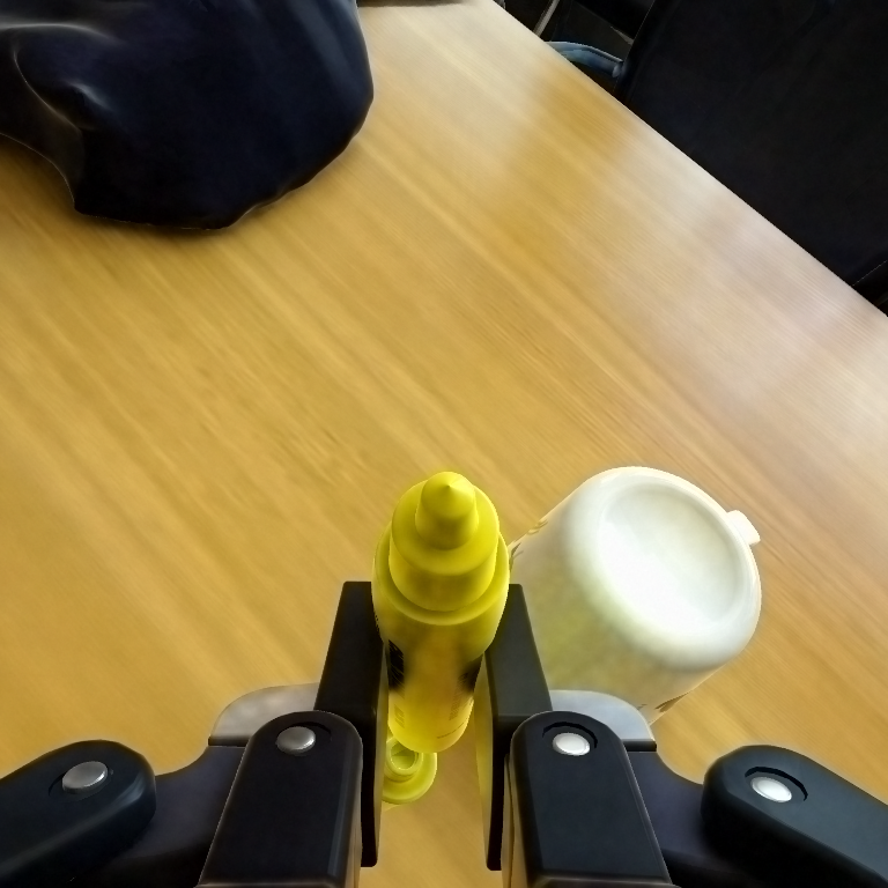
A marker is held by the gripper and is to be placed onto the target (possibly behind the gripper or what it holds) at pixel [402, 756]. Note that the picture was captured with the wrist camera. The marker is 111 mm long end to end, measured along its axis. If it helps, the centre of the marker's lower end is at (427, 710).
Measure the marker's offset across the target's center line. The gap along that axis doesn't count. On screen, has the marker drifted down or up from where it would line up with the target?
Up
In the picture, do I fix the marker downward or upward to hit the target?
Fix it downward in the picture.
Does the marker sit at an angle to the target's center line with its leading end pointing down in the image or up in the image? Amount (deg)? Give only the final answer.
Up, 5 deg
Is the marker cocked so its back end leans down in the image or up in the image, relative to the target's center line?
Down
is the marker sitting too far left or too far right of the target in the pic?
too far right
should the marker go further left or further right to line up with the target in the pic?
further left
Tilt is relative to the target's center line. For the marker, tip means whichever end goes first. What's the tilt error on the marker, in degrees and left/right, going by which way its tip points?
15° right
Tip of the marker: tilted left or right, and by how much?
Right by 15°
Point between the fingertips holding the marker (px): (434, 638)
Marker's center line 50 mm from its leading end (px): (433, 651)
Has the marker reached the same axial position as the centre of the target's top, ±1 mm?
No
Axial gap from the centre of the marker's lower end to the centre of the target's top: 10 mm
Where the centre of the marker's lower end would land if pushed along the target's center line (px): (415, 722)
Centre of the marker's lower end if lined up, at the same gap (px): (414, 745)
